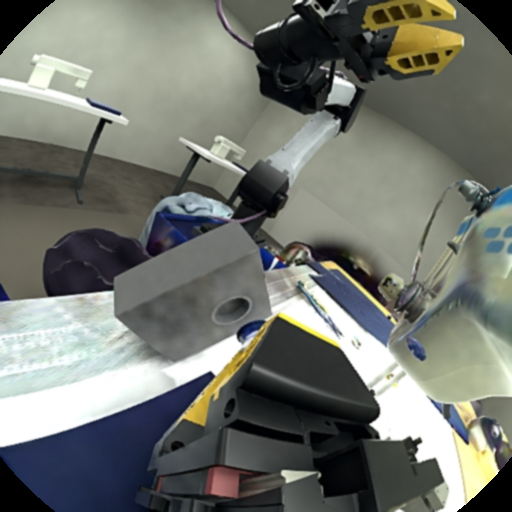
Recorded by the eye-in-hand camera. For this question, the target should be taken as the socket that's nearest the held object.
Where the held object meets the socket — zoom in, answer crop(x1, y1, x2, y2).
crop(170, 270, 280, 380)
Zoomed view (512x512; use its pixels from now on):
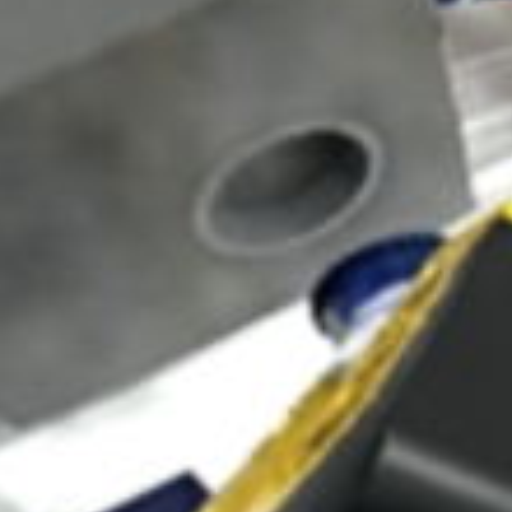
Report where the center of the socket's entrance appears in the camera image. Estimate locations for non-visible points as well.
(290, 191)
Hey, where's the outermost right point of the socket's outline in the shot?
(368, 151)
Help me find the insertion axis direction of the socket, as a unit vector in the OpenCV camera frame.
[-0.44, -0.60, 0.67]
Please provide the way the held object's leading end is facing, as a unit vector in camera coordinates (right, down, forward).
[-0.31, -0.56, 0.77]
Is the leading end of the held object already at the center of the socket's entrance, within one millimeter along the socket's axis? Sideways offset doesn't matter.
No
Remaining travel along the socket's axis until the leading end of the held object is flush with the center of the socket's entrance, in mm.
19 mm
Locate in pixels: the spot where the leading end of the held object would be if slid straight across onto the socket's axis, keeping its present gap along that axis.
(350, 305)
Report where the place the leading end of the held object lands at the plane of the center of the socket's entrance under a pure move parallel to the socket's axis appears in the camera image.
(330, 177)
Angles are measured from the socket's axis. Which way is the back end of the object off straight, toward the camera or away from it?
Toward the camera, by 7°.
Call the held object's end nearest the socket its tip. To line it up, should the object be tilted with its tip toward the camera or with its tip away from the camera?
Tilt it 7° with its tip toward the camera.
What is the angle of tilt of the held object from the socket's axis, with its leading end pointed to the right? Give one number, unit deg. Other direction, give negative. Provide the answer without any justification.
7
